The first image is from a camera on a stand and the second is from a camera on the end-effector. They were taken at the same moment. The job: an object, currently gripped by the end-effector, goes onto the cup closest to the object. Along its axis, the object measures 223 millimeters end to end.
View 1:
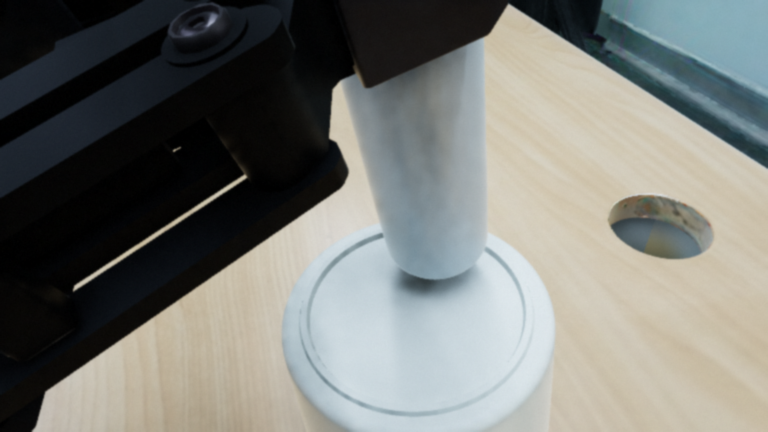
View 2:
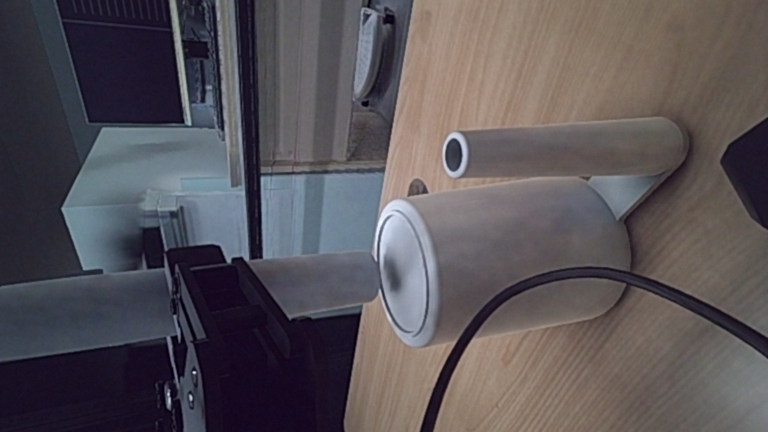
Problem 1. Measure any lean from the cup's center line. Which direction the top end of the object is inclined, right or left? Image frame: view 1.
It is inclined to the left.

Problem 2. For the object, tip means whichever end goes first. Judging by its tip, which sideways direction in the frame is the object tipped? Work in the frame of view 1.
Right

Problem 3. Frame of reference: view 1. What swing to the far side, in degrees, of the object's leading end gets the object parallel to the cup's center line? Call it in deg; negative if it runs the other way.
-9

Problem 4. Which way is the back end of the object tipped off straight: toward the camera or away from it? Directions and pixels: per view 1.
The back end is tipped toward the camera.

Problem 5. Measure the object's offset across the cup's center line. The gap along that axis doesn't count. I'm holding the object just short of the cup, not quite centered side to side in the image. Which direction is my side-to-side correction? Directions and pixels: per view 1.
Leftward.

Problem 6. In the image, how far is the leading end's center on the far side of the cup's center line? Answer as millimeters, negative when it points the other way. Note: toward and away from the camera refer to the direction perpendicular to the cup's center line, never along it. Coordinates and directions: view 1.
12
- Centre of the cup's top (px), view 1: [414, 305]
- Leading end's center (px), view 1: [436, 239]
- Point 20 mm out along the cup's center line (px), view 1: [409, 247]
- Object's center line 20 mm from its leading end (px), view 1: [428, 184]
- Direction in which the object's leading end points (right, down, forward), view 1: [0.17, 0.62, 0.77]
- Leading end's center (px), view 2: [368, 275]
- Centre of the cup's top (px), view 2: [400, 272]
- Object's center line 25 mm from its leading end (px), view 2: [317, 282]
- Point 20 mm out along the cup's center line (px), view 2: [357, 278]
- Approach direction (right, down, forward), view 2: [0.93, -0.08, 0.36]
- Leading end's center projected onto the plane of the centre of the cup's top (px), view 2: [389, 272]
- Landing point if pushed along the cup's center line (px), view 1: [437, 268]
